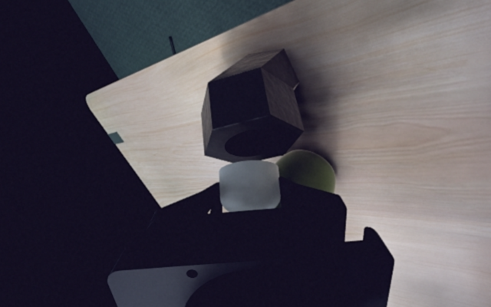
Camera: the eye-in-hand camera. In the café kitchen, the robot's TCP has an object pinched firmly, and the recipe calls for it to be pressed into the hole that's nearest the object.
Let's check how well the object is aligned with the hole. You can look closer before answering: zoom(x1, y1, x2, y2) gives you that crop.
zoom(170, 90, 300, 220)
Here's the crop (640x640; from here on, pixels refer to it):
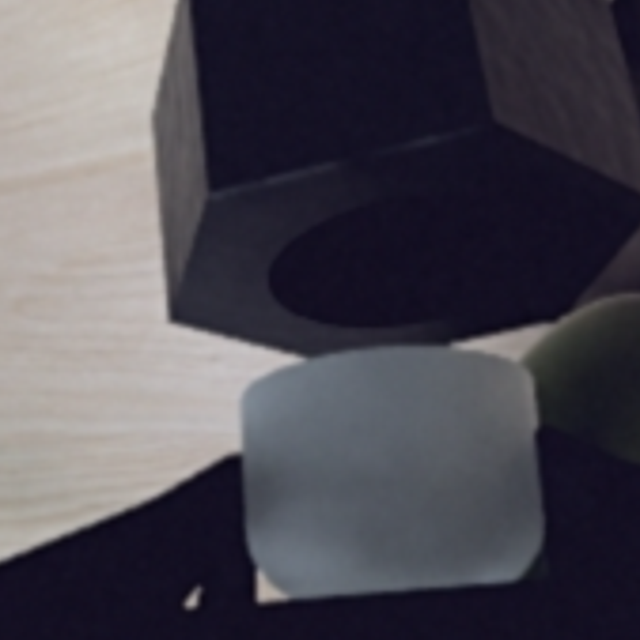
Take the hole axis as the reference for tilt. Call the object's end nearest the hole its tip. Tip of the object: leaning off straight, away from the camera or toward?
Toward
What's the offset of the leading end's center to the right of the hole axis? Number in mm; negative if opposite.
-6.3
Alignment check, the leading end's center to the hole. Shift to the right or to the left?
Right
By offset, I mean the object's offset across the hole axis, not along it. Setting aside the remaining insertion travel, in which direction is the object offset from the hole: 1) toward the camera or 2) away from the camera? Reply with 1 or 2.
1
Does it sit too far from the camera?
No.
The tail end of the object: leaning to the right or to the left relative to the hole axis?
Left
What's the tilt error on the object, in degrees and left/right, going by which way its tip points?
5° right
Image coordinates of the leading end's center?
(386, 393)
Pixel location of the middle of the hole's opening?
(407, 267)
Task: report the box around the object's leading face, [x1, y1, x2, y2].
[239, 344, 532, 434]
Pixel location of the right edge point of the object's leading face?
(532, 382)
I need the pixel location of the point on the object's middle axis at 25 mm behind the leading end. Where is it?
(397, 560)
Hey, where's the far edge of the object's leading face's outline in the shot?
(395, 433)
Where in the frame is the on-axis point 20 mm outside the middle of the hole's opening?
(426, 380)
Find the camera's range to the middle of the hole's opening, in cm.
21.9 cm
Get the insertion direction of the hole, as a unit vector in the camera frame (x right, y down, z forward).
[-0.14, -0.90, 0.42]
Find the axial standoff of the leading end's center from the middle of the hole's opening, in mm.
24.2 mm
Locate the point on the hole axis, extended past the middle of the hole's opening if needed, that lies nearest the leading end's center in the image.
(430, 405)
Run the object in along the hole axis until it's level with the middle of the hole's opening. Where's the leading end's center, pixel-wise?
(364, 251)
